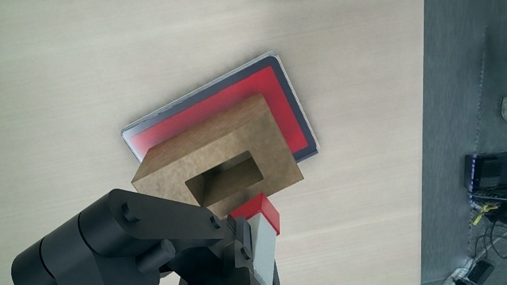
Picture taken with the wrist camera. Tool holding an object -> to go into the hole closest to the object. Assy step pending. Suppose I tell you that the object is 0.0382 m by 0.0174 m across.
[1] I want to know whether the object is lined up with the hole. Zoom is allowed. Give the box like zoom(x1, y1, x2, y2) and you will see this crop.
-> zoom(170, 100, 350, 280)
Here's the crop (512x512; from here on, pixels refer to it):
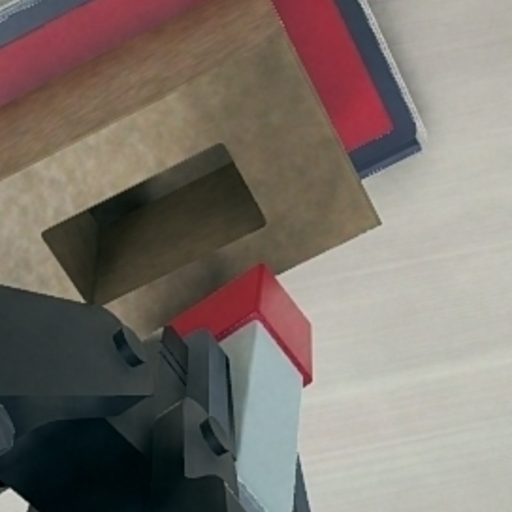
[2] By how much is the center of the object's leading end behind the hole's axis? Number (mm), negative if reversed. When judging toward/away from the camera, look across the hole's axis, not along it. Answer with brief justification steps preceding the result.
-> Leading end at (212, 342), hole at (155, 228)
Gap along the axis ≈ 12.1 mm
Pushed straight in, it lands at (208, 310)
Its miss has a component of 86.1 px away from the viewer
Scale that way ≈ 4.16 px/mm
Offset = 86.1 / 4.16 = 20.7 mm
So: 20.7
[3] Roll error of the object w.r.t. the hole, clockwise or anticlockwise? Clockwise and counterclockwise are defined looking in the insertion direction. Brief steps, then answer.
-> Across its leading end, its midline runs from (186, 310) to (237, 374)
Matched to the hole, that would run from (192, 307) to (231, 377)
So it's rolled about 10° anticlockwise
So: anticlockwise
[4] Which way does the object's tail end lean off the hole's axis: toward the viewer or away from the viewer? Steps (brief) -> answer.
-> Leading end at (212, 342)
10 mm back along its center line: (207, 367)
If it were straight, that would be at (215, 372)
The difference has a component of 5.1 px toward the viewer
At about 4.33 px/mm, that's 5.1 / 4.33 = 1.2 mm
Its tail end leans asin(1.2 / 10) = 7° that way, so its leading end points away from the viewer
So: toward
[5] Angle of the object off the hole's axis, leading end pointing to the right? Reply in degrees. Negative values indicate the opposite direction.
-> 9
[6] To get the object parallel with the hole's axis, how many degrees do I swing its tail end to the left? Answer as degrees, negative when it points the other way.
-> -9
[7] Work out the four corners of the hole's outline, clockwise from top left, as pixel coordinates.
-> (38, 232), (222, 140), (268, 224), (91, 311)
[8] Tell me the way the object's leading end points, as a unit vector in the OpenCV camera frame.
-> [0.07, -0.25, 0.97]
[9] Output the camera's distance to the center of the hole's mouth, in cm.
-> 20.2 cm
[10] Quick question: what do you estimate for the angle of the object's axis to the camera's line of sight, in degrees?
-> 28°
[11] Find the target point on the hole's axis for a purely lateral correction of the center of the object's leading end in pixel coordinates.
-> (155, 257)
